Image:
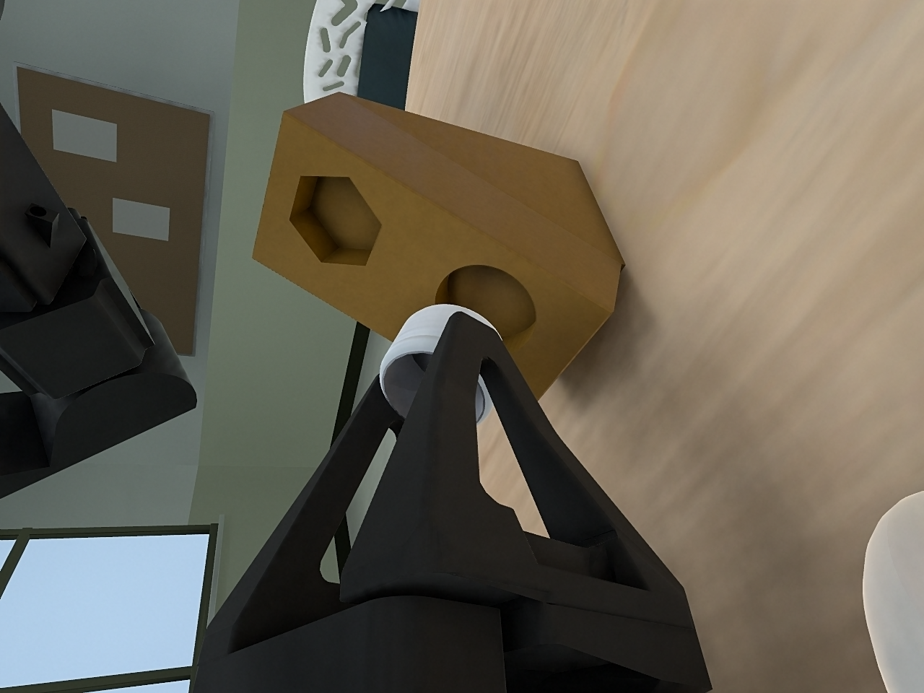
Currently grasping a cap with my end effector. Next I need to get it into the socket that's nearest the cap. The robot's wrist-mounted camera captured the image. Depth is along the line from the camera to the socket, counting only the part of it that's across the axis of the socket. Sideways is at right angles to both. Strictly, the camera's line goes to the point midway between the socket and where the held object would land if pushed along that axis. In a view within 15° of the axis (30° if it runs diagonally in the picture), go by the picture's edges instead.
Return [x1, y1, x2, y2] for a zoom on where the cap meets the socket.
[390, 220, 640, 470]
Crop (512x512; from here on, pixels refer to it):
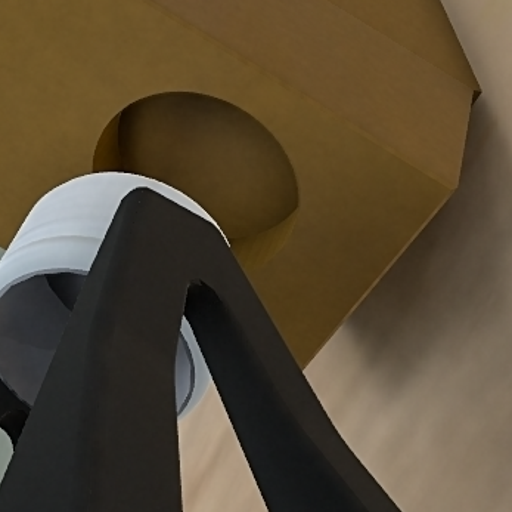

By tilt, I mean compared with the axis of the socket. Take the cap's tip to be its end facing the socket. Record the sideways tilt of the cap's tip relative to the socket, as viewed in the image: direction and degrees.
Left, 3°
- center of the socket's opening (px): (192, 189)
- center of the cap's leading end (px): (132, 260)
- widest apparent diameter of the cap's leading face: 217 px
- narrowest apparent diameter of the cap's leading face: 166 px
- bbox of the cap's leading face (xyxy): [30, 167, 238, 343]
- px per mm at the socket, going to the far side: 5.1
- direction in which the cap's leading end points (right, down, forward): [0.26, -0.58, 0.77]
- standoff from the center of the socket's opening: 23.6 mm
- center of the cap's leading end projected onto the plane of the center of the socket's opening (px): (178, 181)
